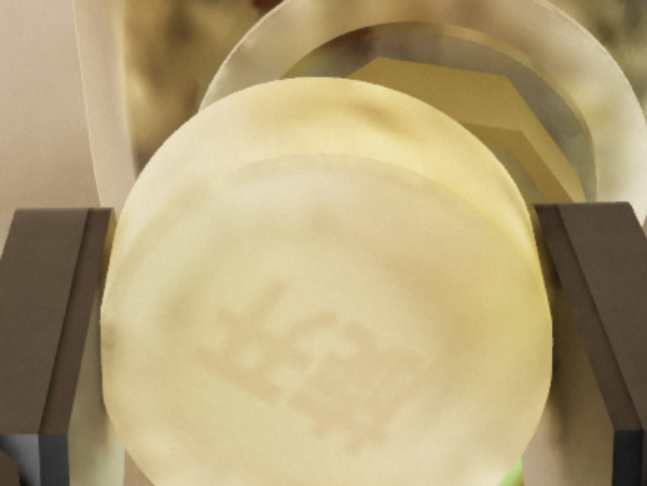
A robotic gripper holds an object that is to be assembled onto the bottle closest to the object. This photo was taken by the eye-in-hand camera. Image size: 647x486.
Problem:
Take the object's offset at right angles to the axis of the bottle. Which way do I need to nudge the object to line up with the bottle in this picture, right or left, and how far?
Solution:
Right, 7.1 mm
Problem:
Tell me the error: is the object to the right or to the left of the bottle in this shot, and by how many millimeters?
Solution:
To the left, 7.1 millimeters
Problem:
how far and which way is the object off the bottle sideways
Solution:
7.1 mm left
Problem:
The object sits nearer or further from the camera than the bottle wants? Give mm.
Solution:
Nearer, 1.6 mm.
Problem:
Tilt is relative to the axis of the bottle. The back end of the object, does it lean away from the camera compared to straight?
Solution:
No
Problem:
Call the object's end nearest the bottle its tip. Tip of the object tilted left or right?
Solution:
Left
